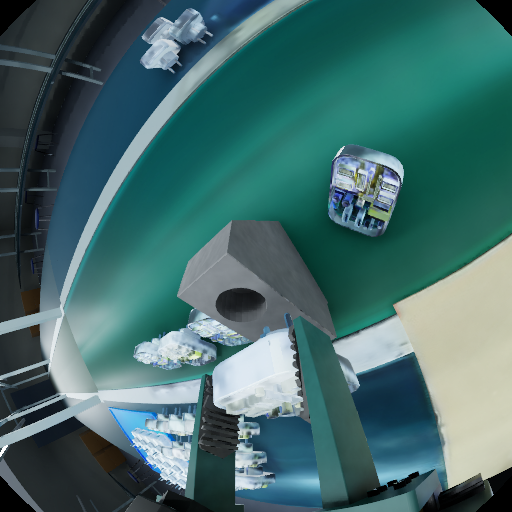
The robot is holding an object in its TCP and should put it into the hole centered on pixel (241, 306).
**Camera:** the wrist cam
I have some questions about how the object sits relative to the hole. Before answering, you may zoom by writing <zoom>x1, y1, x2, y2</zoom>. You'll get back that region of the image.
<zoom>170, 220, 370, 420</zoom>
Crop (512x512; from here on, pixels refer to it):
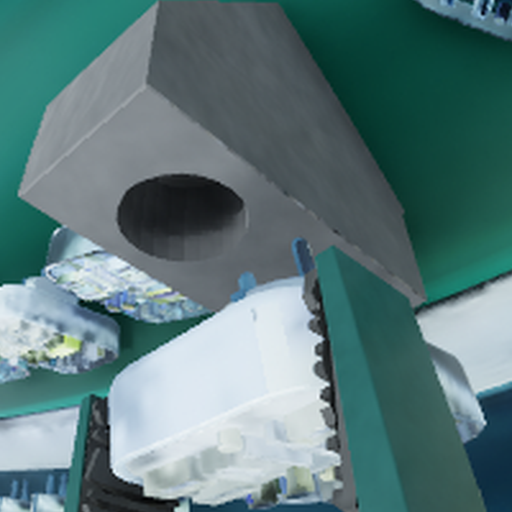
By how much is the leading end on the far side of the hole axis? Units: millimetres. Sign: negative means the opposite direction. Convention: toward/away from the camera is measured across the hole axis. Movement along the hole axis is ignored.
-5
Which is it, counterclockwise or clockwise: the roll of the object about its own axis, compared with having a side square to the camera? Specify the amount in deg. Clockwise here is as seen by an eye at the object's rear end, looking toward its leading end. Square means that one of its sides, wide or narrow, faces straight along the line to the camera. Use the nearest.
Counterclockwise, 32°
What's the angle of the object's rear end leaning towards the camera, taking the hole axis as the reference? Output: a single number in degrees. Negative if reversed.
-1
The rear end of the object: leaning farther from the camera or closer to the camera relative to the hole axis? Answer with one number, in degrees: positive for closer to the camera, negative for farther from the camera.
-1
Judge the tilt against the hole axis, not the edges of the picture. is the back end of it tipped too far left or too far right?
right
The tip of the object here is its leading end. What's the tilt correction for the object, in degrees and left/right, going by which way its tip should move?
6° right
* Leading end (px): [271, 257]
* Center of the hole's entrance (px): [182, 221]
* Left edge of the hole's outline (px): [115, 222]
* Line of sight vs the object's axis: 54°
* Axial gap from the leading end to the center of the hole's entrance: 18 mm
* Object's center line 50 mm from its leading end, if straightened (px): [287, 427]
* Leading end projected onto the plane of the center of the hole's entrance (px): [266, 208]
